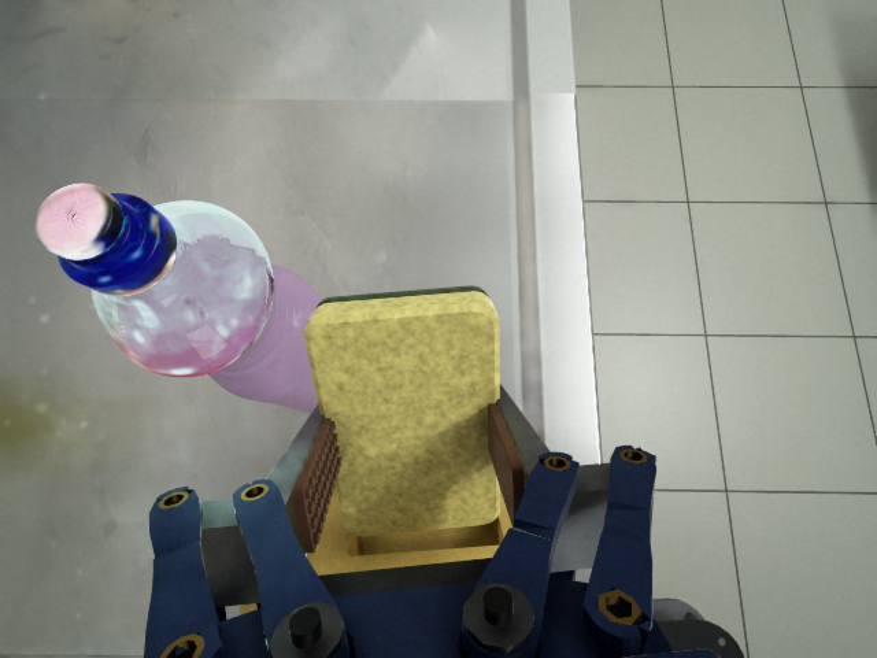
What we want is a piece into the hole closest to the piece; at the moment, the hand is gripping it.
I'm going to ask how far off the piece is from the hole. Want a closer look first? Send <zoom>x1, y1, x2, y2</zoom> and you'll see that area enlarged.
<zoom>260, 218, 700, 658</zoom>
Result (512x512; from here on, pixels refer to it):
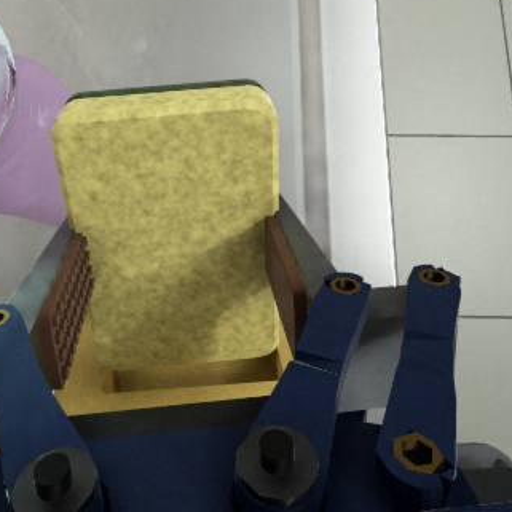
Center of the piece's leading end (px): x=189, y=343
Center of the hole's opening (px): x=193, y=365
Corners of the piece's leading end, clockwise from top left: x=114, y=329, x=262, y=315, x=272, y=358, x=108, y=375
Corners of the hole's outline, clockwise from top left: x=110, y=351, x=275, y=339, x=285, y=379, x=99, y=394
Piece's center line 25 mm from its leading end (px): x=184, y=290
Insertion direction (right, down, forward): [0.07, 0.98, 0.21]
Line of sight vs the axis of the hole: 53°
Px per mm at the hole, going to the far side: 1.9
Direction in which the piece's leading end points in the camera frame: [0.06, 0.91, 0.41]
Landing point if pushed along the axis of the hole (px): x=191, y=361

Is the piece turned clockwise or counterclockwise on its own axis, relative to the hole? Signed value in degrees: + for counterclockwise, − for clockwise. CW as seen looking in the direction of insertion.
1

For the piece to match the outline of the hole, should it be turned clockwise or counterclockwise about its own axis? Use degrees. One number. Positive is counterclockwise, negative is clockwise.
-1

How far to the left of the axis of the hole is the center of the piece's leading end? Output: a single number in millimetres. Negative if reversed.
0.5

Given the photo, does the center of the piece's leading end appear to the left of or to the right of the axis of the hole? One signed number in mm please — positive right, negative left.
-0.5

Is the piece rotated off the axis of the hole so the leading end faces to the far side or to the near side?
Far side

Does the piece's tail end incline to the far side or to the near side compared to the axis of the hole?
Near side
